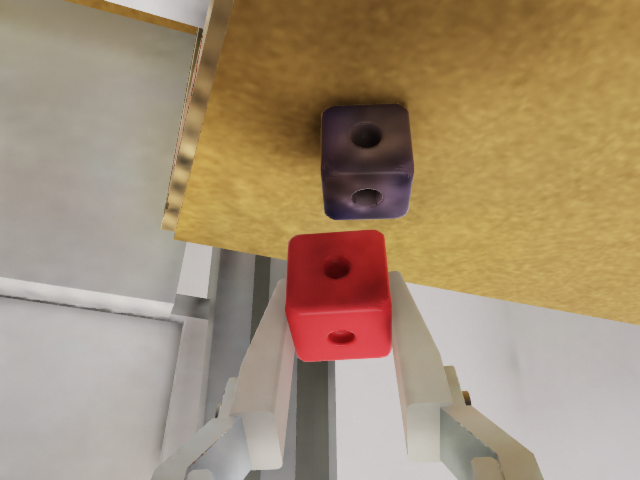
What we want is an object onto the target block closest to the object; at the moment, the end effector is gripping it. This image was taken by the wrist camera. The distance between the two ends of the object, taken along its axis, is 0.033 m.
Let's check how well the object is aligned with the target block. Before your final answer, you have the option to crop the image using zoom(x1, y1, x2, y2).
zoom(190, 100, 480, 390)
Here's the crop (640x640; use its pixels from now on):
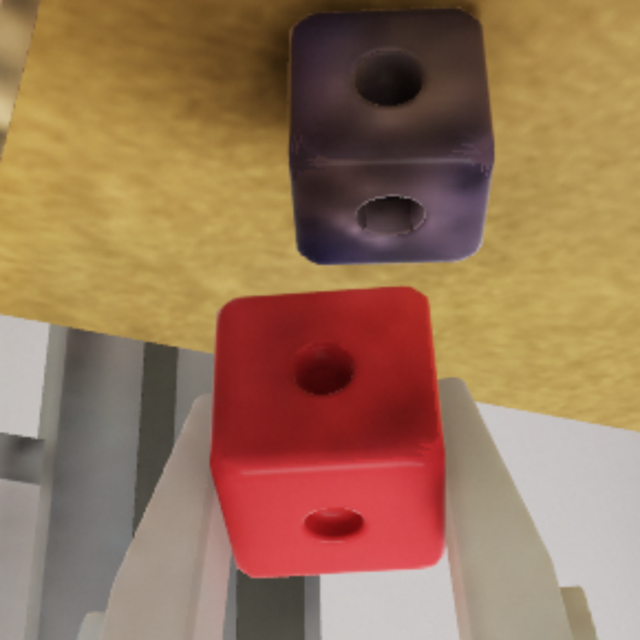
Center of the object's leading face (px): x=328, y=350
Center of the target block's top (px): x=391, y=218
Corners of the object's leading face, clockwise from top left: x=216, y=292, x=425, y=277, x=428, y=402, x=243, y=413
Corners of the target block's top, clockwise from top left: x=291, y=164, x=494, y=157, x=478, y=265, x=301, y=271
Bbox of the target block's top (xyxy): [291, 157, 494, 271]
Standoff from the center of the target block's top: 24.9 mm
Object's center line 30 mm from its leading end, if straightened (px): x=331, y=522
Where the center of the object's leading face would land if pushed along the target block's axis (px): x=326, y=225
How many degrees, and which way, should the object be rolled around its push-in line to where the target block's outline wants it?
2° clockwise.
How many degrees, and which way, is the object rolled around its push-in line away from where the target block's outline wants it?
2° counterclockwise.
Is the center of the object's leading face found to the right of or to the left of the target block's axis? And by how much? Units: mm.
Left, 11.4 mm
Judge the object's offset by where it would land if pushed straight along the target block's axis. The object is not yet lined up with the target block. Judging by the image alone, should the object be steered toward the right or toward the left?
Toward the right
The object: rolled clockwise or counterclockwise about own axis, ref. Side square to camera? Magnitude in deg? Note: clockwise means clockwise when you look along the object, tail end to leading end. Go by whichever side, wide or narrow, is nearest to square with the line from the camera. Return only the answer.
Counterclockwise, 3°
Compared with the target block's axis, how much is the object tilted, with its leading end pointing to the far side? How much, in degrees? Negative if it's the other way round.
+10
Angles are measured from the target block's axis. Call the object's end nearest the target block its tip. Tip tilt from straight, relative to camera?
10° away from the camera.
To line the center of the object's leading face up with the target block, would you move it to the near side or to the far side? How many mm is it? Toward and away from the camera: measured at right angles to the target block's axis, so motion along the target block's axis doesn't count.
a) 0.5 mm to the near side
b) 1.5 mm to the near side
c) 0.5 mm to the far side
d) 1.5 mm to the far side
b
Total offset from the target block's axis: 11.5 mm
